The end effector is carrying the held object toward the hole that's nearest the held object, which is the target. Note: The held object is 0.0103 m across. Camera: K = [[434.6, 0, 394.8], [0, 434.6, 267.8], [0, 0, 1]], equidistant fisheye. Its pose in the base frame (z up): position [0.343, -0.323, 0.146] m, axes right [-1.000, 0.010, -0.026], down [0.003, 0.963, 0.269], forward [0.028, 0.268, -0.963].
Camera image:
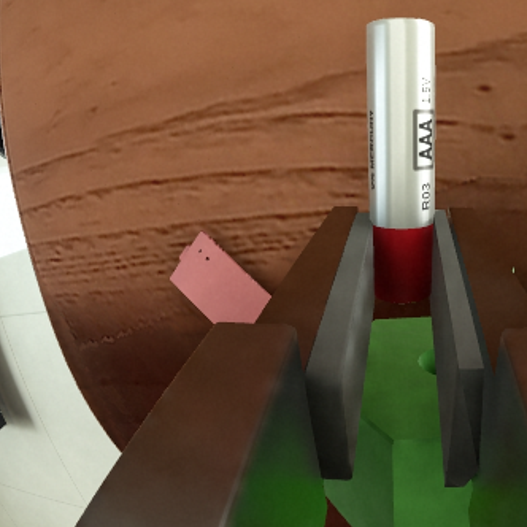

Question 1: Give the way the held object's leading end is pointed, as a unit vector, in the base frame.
[0.00, 1.00, -0.08]
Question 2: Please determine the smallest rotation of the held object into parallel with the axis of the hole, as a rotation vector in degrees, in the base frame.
[5, 0, 0]
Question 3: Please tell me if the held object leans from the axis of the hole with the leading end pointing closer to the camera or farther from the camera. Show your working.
If it were straight, the held object would be seen about 71° from end-on
It's seen about 66° from end-on
Its tail end leans 71 - 66 = 5° closer to the camera, so its leading end points farther from the camera
=> farther
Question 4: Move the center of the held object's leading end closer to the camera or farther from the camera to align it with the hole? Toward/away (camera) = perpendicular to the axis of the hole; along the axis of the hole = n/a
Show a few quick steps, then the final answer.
Leading end at (402,297), hole at (451,360)
Gap along the axis ≈ 15.9 mm
Pushed straight in, it lands at (402,379)
Its miss has a component of 19.0 px closer to the camera
Scale that way ≈ 2.52 px/mm
Offset = 19.0 / 2.52 = 7.5 mm
=> farther
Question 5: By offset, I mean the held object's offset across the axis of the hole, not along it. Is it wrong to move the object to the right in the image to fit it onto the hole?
No
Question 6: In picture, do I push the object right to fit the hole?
Yes
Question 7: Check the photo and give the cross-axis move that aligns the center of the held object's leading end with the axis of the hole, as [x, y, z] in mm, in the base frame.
[-9.6, 0.0, -7.0]
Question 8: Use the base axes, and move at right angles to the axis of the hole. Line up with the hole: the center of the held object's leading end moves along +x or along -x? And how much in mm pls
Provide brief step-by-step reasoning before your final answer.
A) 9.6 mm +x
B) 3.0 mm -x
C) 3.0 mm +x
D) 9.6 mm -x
Move right ≈ 9.2 mm, along [-1.00, 0.00, 0.05]
Move farther from the camera ≈ 7.5 mm, along [-0.05, 0.00, -1.00]
x: 9.2 × -1.0 + 7.5 × -0.05 = -9.6 mm
=> D
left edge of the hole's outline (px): (418,360)
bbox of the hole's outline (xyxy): [418, 346, 484, 377]
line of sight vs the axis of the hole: 62 degrees
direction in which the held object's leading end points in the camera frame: [0.01, 0.94, 0.35]
